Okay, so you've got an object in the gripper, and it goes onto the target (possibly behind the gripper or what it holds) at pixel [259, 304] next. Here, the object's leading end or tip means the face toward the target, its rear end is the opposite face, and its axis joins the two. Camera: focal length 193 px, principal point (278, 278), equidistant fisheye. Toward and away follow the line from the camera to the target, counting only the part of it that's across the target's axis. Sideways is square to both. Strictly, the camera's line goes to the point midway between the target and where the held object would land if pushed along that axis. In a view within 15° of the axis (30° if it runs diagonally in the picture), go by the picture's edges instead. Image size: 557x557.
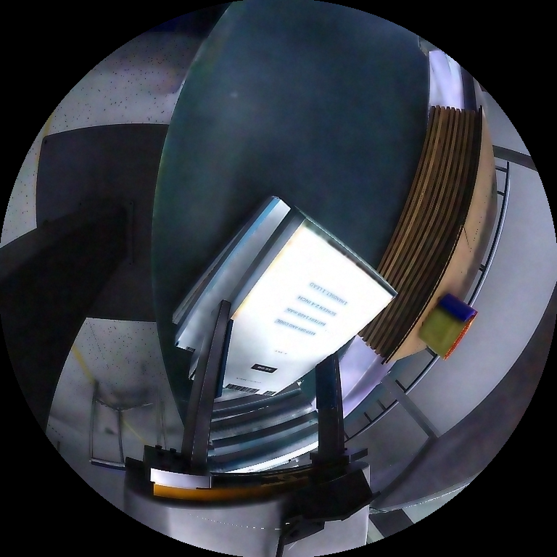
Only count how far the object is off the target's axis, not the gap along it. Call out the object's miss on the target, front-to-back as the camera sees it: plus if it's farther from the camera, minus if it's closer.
+2.5 mm
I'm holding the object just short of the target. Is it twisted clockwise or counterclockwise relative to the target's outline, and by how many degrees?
Counterclockwise, 8.3 degrees.
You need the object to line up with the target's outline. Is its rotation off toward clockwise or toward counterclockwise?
It's off toward counterclockwise.
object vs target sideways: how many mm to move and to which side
5.1 mm, left
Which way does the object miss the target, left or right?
right
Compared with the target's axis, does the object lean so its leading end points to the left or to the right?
right
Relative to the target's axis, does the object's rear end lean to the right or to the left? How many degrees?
14.5 degrees left
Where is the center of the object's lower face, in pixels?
(277, 323)
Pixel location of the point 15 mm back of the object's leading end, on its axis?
(280, 338)
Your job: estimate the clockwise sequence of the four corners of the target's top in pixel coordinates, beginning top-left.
(280, 198), (341, 260), (247, 367), (174, 346)
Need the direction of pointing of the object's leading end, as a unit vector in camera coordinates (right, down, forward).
[-0.15, -0.56, 0.82]
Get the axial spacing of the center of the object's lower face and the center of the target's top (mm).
27.7
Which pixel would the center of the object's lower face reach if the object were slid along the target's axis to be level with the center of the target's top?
(265, 303)
